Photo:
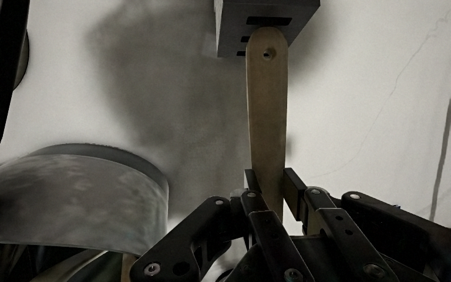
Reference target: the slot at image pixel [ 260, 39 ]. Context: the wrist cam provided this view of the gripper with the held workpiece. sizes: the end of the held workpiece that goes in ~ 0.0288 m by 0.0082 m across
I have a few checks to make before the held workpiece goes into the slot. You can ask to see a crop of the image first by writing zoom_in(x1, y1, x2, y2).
zoom_in(180, 0, 400, 220)
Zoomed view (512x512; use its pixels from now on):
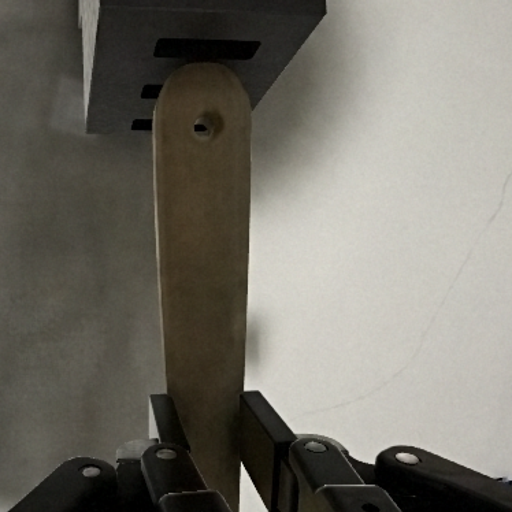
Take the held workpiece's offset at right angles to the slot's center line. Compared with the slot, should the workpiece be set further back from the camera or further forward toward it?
Further back
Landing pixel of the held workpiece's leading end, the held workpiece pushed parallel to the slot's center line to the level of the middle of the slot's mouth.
(200, 62)
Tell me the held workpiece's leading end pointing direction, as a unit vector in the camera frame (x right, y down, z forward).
[-0.03, -0.99, -0.12]
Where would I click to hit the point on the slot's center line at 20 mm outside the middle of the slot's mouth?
(188, 151)
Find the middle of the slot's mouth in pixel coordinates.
(186, 92)
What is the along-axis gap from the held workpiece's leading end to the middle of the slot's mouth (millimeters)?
0.9 mm
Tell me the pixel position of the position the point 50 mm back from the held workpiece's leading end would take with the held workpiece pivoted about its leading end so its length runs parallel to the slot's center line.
(208, 231)
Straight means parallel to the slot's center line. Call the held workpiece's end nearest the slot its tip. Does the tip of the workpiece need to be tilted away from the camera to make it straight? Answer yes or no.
yes
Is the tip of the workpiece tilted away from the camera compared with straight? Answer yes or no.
no
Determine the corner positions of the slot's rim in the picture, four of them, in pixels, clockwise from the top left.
(144, 84), (234, 86), (225, 100), (139, 98)
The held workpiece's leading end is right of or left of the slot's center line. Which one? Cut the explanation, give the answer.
Right
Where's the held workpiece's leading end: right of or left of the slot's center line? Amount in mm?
Right, 4.8 mm
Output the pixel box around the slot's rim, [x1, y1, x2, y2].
[139, 84, 234, 100]
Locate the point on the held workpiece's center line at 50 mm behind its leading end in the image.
(202, 236)
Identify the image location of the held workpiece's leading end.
(200, 65)
